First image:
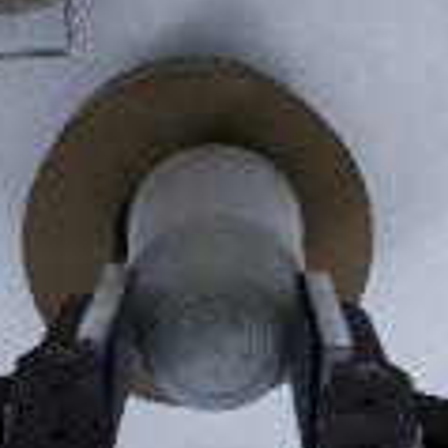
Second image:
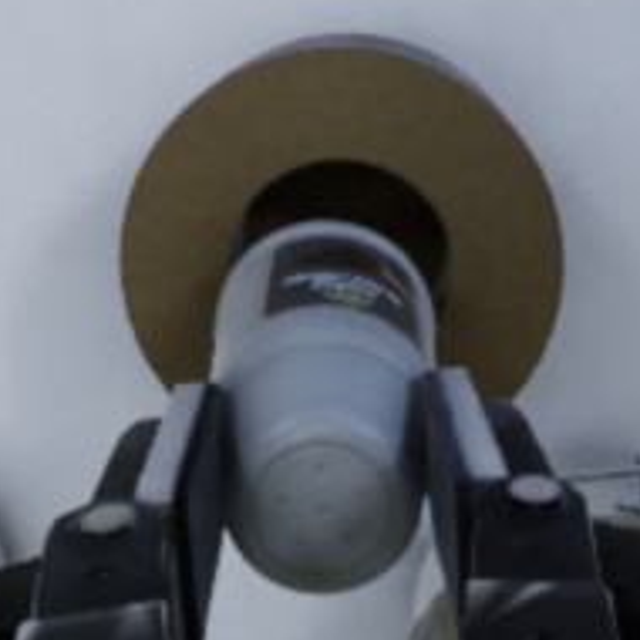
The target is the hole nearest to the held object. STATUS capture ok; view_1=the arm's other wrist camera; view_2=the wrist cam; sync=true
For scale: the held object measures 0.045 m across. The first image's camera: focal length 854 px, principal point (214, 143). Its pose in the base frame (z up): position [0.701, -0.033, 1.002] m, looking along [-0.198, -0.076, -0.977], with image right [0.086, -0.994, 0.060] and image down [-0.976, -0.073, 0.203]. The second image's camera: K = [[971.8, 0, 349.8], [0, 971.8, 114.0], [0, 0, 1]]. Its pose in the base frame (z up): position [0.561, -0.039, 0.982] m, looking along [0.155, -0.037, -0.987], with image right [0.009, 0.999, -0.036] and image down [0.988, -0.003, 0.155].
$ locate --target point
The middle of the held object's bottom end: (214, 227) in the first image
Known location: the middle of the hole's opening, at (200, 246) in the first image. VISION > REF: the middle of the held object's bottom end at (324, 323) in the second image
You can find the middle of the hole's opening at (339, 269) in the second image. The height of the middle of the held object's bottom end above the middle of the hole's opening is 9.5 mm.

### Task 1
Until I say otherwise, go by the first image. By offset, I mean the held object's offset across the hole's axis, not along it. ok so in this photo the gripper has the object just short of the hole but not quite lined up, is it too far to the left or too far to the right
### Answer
too far to the right
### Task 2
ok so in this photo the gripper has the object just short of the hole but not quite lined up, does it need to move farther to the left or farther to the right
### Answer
farther to the left
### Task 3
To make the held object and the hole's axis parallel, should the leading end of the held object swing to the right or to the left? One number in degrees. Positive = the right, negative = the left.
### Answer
-3
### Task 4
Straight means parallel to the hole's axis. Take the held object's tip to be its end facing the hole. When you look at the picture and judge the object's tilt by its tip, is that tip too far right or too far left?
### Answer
The tip is too far right.
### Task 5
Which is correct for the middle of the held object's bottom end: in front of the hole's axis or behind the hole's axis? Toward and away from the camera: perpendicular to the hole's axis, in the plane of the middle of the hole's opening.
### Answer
in front
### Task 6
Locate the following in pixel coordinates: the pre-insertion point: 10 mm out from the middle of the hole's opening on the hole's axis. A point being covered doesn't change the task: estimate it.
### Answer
(201, 258)
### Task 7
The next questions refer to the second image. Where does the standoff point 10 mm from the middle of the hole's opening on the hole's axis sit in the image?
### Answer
(337, 284)
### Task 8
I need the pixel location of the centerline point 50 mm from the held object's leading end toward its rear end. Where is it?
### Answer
(322, 434)
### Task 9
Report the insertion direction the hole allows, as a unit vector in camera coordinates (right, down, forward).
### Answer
[0.04, -0.15, 0.99]
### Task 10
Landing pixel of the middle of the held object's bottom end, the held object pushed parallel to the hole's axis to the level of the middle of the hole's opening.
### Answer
(327, 307)
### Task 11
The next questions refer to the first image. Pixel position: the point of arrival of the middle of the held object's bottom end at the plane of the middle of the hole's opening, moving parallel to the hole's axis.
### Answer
(212, 217)
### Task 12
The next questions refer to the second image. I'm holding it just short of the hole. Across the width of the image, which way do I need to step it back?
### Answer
To the right.
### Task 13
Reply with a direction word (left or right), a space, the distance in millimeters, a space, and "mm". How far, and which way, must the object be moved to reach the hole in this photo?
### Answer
right 1.3 mm
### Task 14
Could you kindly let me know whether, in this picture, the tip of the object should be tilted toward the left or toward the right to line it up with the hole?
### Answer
The tip should be tilted toward the right.
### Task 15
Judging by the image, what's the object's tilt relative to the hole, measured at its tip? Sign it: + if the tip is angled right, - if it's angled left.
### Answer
-3°
